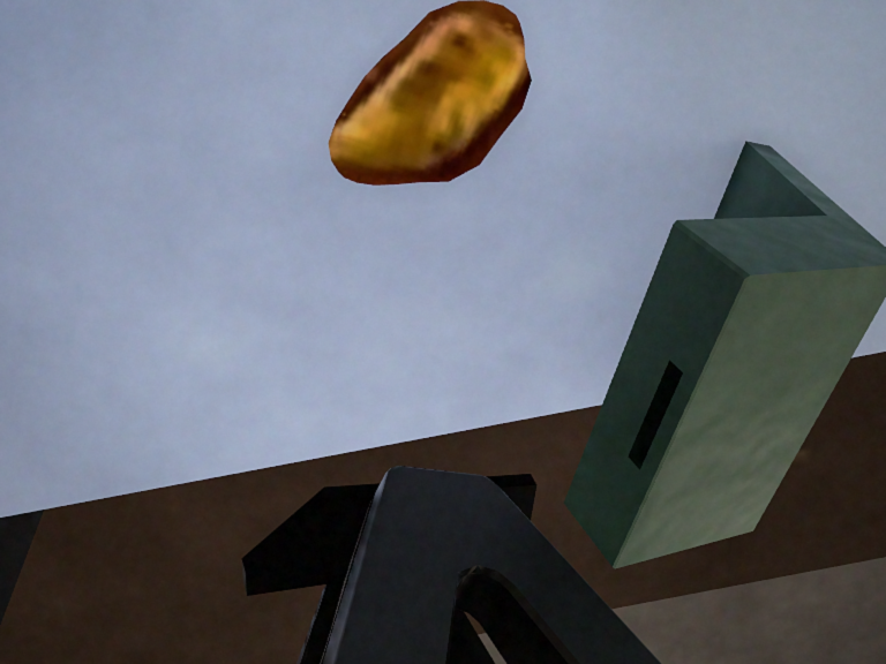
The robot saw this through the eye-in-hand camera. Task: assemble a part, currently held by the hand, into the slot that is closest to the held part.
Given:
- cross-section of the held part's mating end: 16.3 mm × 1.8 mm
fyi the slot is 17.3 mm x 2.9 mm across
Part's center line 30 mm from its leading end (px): [309, 550]
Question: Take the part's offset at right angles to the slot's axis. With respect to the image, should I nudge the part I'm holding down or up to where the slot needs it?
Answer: up
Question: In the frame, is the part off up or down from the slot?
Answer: down
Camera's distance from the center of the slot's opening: 12.4 cm
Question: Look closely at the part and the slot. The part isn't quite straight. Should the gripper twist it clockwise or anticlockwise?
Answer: anticlockwise
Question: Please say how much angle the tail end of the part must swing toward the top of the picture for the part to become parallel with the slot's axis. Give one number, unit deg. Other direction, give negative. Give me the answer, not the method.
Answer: -1.0
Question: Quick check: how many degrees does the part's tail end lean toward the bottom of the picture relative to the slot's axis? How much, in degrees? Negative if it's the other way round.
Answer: -1.0
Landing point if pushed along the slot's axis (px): [652, 481]
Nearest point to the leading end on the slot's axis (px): [534, 437]
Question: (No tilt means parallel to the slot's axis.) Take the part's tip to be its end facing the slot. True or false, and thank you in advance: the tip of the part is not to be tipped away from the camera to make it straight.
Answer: False
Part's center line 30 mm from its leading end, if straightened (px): [313, 555]
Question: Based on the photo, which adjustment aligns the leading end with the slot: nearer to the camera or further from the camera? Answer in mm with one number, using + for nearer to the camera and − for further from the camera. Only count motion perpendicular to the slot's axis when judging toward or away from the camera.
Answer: 3.5
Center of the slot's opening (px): [654, 416]
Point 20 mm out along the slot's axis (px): [535, 437]
